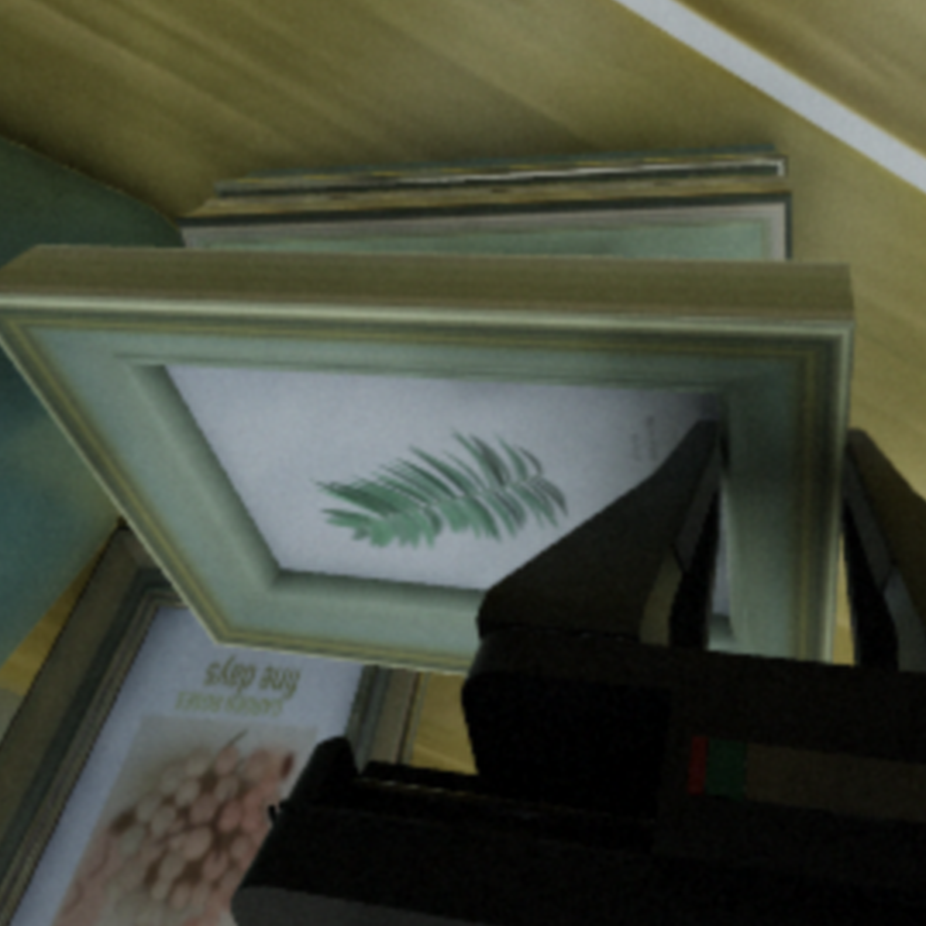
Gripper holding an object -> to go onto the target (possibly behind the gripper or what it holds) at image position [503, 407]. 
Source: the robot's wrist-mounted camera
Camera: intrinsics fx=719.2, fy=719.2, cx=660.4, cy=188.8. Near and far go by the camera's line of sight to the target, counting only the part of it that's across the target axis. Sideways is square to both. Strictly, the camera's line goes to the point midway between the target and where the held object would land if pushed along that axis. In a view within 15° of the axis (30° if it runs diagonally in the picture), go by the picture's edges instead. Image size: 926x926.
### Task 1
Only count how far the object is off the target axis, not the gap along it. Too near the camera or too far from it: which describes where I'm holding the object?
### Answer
Too near the camera.
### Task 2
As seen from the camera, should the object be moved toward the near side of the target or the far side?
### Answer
far
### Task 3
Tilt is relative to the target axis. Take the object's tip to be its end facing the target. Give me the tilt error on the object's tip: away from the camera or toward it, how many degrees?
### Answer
Toward the camera, 13.1°
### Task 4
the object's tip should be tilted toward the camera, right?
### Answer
no
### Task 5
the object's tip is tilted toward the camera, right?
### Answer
yes
